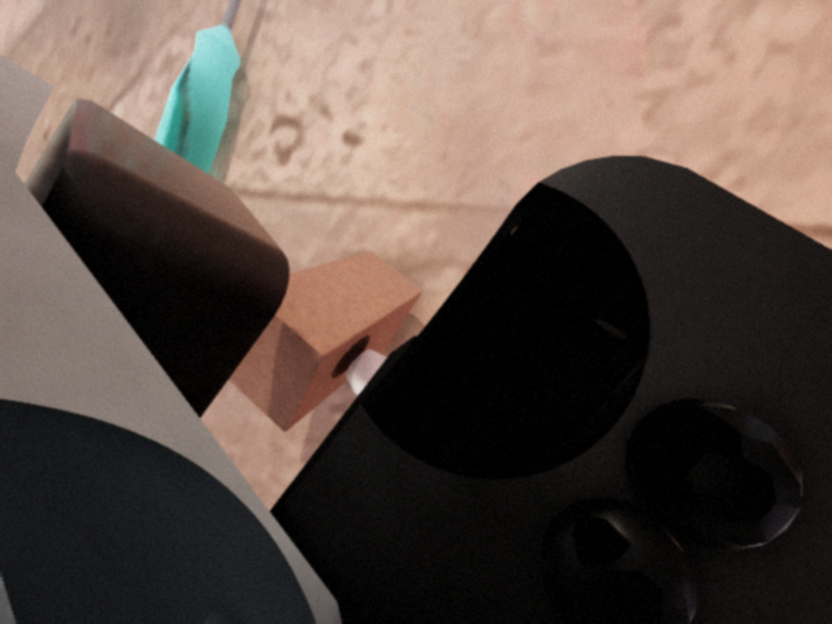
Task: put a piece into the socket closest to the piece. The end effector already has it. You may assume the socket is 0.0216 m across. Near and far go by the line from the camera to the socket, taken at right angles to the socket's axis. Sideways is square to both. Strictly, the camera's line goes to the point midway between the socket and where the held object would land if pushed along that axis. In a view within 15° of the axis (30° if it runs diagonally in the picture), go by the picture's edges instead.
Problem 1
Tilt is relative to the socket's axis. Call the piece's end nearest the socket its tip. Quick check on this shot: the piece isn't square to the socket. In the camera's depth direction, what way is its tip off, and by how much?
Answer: Away from the camera, 7°
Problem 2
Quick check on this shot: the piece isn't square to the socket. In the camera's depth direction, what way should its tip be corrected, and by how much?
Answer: Toward the camera, 7°
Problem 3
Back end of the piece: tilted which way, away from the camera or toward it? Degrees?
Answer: Toward the camera, 7°
